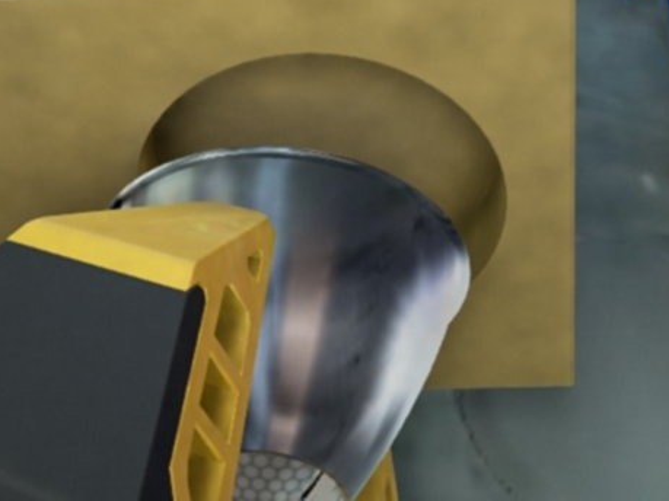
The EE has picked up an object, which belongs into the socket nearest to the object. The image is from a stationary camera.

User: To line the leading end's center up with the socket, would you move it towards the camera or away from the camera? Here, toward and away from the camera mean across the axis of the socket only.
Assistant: towards
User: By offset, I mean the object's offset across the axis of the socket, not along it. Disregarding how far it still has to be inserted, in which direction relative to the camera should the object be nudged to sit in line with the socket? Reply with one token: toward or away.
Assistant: toward
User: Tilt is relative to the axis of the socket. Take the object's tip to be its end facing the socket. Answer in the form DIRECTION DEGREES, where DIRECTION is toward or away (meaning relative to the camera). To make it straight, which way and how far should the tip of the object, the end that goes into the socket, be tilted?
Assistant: away 9.0
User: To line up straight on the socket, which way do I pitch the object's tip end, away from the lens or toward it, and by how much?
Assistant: Away from the lens, 9.0°
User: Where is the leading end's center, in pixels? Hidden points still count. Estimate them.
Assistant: (281, 268)
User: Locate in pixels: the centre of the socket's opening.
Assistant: (319, 204)
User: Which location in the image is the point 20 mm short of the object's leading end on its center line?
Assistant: (272, 359)
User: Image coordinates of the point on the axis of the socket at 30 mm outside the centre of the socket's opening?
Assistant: (309, 320)
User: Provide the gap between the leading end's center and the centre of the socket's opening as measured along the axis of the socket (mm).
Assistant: 9.3
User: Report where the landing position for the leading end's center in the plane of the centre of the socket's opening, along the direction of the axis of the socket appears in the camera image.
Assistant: (285, 235)
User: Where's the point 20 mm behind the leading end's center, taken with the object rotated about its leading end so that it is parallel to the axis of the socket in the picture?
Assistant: (271, 349)
